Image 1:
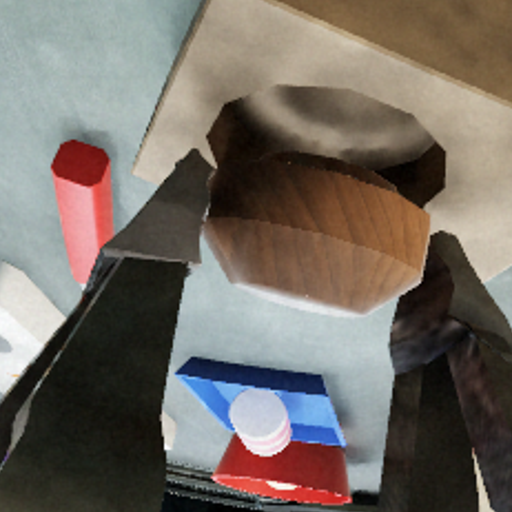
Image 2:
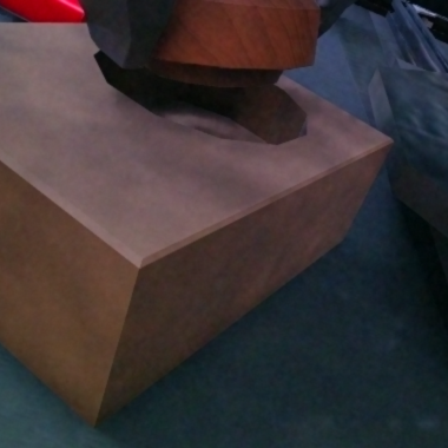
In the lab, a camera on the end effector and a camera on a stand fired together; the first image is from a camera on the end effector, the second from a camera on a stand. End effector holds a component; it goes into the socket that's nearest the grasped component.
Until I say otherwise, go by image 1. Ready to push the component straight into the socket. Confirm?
Not yet. Swing the component's tail end 4 deg right and 15 deg towards the camera, pivoting on its leading end. Then guide it straight in.

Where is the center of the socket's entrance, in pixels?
[325, 164]

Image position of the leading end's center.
[327, 179]

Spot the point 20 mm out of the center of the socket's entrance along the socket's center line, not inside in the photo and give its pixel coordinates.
[310, 251]

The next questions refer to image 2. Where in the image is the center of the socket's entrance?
[208, 87]

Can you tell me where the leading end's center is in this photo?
[213, 73]

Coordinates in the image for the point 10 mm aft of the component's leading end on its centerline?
[216, 25]

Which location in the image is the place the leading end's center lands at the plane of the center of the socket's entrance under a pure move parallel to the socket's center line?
[208, 88]

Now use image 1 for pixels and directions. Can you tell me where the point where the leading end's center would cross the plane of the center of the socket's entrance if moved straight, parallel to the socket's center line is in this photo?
[330, 164]
